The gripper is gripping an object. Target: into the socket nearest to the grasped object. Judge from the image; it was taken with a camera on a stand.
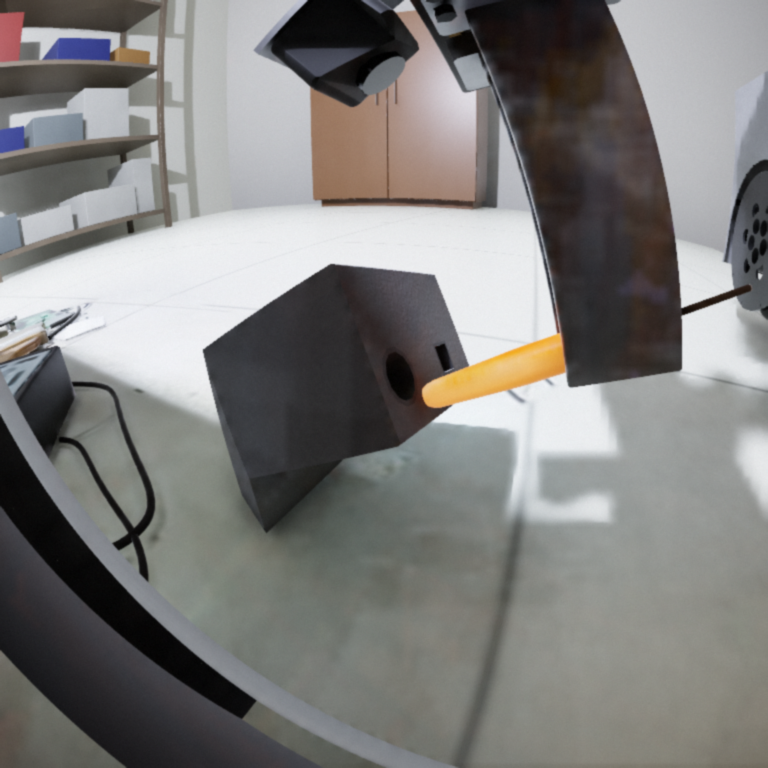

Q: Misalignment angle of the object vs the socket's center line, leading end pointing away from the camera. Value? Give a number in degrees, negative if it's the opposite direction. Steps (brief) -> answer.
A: If it were straight, the object would be seen about 63° from end-on
It's seen about 68° from end-on
Its tail end leans 68 - 63 = 5° away from the camera, so its leading end points towards the camera
Final answer: -5
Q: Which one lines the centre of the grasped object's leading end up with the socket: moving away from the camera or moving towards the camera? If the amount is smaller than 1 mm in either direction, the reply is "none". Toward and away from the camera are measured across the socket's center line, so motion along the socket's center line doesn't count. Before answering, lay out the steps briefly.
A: Leading end at [426, 396], socket at [400, 376]
Gap along the axis ≈ 1.4 mm
Pushed straight in, it lands at [421, 398]
Its miss has a component of 12.8 px away from the camera
Scale that way ≈ 1.94 px/mm
Offset = 12.8 / 1.94 = 6.6 mm
Final answer: Towards
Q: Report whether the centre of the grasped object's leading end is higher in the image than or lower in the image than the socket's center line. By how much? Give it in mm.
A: 6.8 mm lower
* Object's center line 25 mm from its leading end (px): [522, 366]
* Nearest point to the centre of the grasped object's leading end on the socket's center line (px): [406, 374]
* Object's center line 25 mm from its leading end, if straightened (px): [521, 367]
